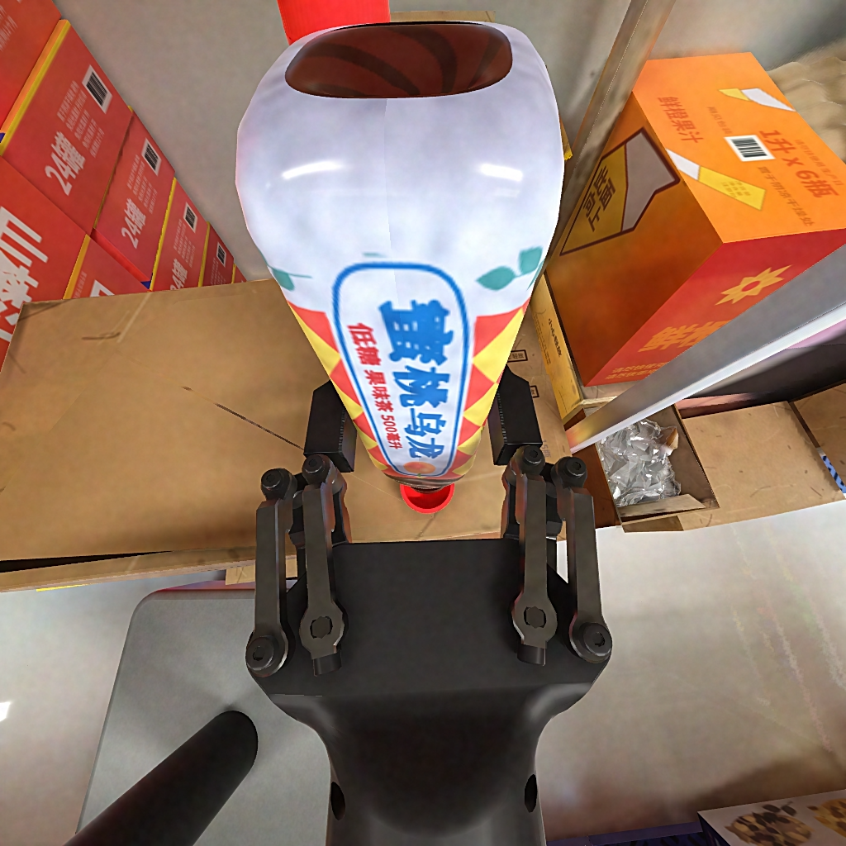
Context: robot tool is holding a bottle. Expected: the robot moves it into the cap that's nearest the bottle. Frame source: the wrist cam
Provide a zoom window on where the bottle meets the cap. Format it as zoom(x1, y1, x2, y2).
zoom(280, 360, 490, 570)
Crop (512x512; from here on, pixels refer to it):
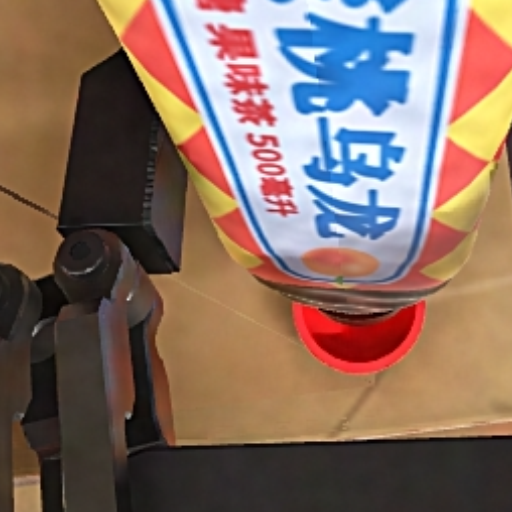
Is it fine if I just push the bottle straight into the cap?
Not yet. Swing the bottle's top 9° toward the bottom of the picture, pivoting on its bottom. Move the bottle 9 mm toward the bottom of the picture. Then guide it straight in.
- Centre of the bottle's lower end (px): [359, 269]
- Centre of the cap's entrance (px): [359, 303]
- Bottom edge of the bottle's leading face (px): [359, 326]
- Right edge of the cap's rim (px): [416, 303]
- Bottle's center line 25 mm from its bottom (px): [356, 237]
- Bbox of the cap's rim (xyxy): [301, 248, 416, 362]
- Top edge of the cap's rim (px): [358, 247]
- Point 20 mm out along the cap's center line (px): [359, 292]
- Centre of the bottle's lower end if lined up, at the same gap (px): [359, 299]
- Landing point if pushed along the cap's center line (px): [359, 275]
